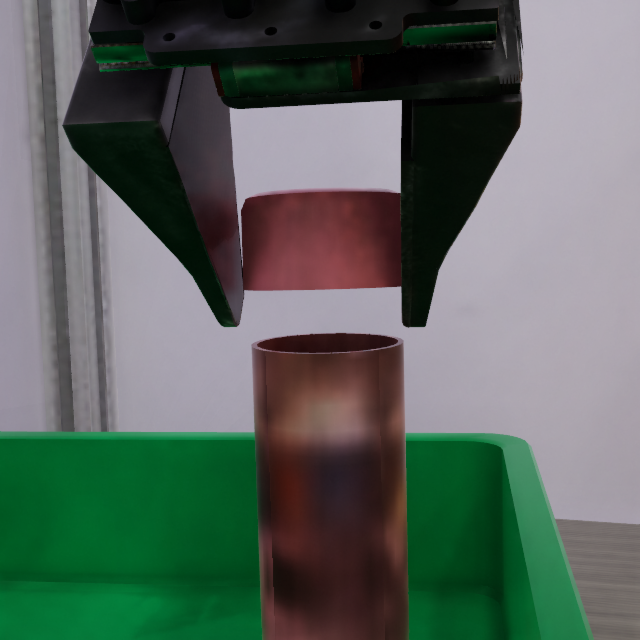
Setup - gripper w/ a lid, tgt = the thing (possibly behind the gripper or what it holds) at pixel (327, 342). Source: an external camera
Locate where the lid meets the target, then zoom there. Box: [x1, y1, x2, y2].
[190, 100, 500, 410]
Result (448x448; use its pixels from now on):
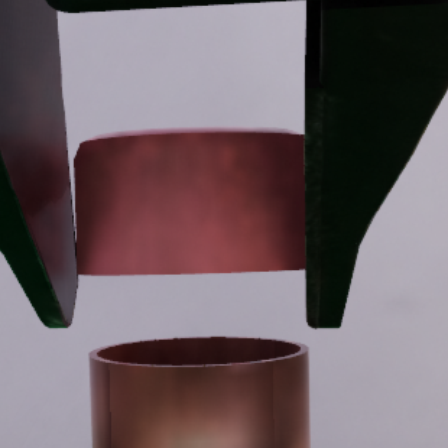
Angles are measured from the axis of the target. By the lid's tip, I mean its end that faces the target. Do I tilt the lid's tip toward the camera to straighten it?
No.
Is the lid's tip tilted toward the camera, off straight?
Yes.
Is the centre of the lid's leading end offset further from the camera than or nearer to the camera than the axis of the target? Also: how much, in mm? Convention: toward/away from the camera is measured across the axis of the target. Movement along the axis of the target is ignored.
3 mm nearer
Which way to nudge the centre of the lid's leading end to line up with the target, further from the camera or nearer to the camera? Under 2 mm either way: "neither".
further
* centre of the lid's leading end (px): [197, 271]
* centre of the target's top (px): [198, 350]
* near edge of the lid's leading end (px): [197, 273]
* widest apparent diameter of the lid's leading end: 240 px
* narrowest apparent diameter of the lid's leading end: 6 px
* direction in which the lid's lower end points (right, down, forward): [0.03, 1.00, 0.05]
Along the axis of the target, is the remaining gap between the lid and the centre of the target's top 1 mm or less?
no
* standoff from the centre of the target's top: 15 mm
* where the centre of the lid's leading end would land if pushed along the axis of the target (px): [199, 352]
